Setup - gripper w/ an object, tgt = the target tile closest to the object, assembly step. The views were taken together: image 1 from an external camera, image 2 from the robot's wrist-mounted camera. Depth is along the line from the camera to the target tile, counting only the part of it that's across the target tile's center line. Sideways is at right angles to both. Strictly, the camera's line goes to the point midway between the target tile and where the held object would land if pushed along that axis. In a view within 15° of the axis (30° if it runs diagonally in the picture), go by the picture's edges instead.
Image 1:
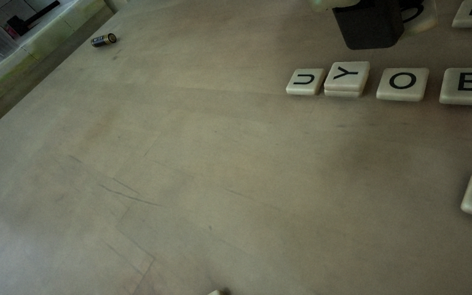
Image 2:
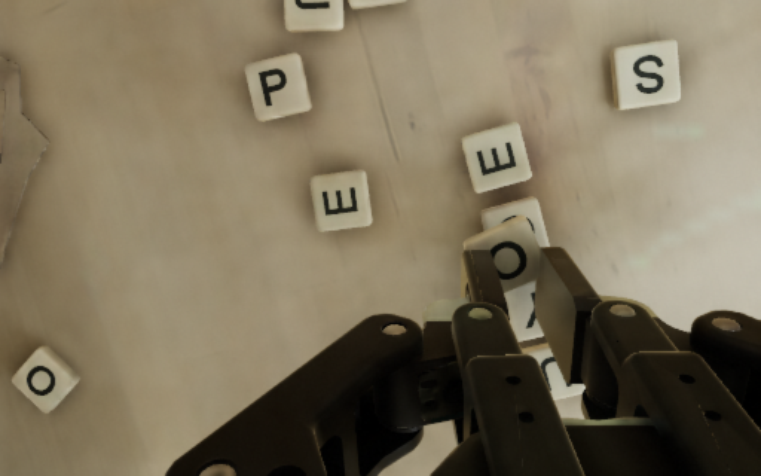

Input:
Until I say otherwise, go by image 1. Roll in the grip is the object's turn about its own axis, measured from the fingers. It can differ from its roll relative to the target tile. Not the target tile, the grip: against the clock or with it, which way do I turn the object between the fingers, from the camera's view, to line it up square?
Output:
with

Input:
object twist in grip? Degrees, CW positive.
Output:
-25°

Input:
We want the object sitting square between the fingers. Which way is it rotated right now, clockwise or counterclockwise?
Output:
Right now it's rotated counterclockwise, by 25°.

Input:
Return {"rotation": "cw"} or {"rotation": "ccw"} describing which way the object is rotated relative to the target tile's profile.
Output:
{"rotation": "ccw"}

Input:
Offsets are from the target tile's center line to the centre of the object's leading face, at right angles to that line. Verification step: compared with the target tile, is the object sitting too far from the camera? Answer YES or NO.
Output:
YES

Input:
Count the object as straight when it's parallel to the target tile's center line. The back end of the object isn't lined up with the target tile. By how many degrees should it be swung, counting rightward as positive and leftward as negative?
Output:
+16°

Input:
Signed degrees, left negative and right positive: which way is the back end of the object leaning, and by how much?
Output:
-16°

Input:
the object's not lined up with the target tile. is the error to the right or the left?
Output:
to the left

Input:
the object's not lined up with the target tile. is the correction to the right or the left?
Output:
to the right

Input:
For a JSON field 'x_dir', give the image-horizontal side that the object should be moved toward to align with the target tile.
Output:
right
